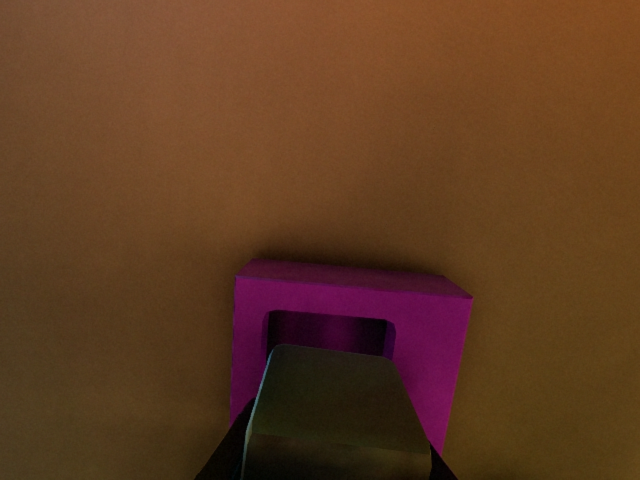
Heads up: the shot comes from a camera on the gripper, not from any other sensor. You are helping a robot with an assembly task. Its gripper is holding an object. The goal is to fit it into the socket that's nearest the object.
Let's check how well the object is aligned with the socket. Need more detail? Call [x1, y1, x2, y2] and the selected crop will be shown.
[190, 180, 490, 480]
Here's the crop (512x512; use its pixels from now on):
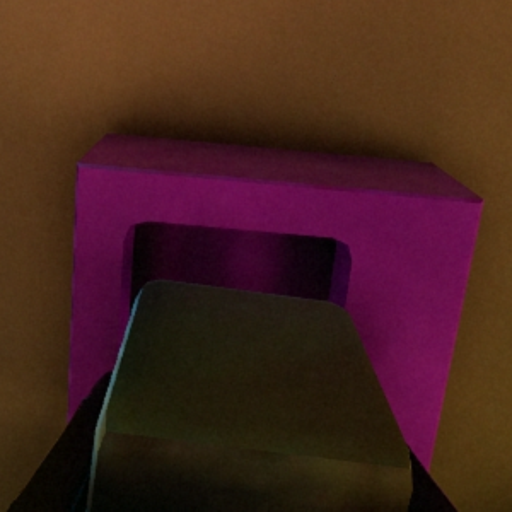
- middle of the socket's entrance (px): (229, 332)
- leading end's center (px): (230, 374)
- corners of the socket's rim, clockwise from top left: (124, 219), (355, 239), (325, 436), (113, 418)
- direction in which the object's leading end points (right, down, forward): [0.00, -0.17, 0.98]
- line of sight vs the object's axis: 40 degrees
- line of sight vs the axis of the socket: 36 degrees
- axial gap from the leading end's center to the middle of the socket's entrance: 4 mm
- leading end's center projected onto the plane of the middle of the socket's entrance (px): (230, 361)
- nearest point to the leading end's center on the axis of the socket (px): (229, 344)
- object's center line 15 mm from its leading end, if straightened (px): (231, 442)
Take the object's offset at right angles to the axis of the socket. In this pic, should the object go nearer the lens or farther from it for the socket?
Nearer
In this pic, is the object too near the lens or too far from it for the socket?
Too far
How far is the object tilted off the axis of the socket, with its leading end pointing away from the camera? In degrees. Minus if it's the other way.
0
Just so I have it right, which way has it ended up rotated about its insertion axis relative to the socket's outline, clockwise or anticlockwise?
Clockwise
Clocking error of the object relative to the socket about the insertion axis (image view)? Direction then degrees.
CW 3 deg
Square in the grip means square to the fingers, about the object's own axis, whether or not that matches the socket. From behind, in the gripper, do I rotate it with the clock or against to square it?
against
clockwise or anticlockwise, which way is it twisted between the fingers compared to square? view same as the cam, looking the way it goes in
clockwise
